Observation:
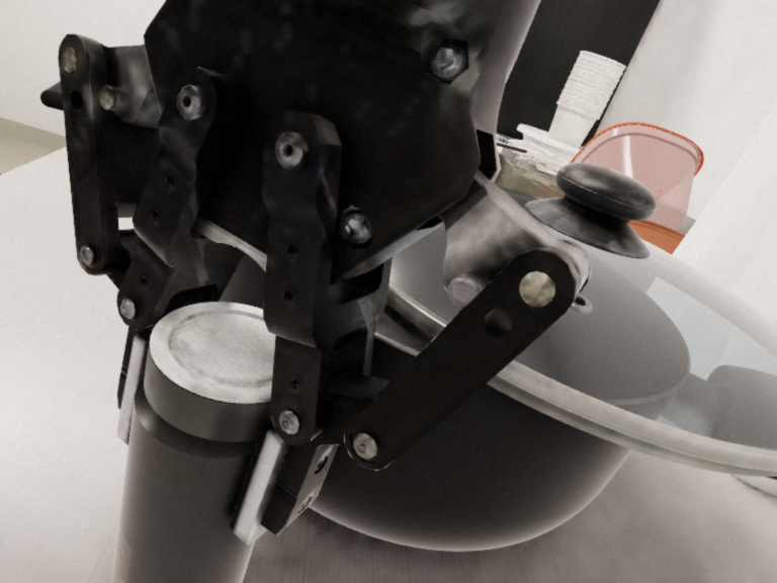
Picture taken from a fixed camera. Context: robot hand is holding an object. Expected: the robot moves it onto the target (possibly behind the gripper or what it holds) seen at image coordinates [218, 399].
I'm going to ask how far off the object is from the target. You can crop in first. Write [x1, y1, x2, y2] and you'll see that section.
[70, 190, 390, 510]
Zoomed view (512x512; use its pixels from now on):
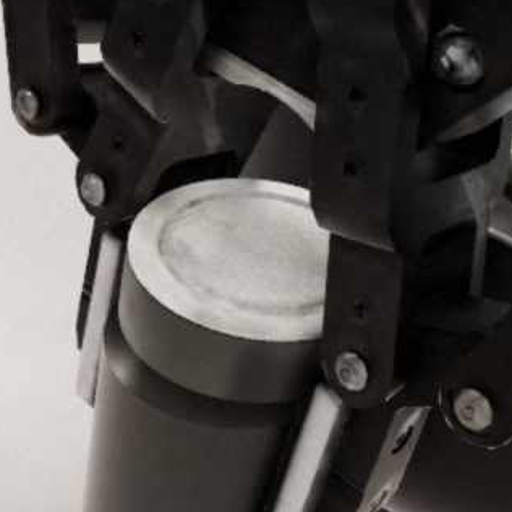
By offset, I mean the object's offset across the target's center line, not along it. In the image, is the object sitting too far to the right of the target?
Yes
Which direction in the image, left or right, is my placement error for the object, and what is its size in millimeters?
Right, 1.7 mm
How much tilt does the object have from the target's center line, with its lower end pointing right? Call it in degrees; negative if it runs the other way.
0
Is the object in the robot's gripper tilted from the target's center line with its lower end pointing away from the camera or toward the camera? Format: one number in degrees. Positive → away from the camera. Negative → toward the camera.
0
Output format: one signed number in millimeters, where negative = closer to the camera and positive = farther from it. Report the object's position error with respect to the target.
0.9
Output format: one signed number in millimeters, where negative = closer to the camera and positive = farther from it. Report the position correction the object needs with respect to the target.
-0.9
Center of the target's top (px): (238, 335)
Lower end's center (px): (255, 310)
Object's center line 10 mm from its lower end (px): (266, 262)
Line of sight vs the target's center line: 48°
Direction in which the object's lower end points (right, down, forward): [-0.32, 0.84, 0.43]
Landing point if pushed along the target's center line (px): (249, 333)
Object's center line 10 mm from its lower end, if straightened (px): (266, 262)
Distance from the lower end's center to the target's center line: 1.9 mm
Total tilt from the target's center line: 0°
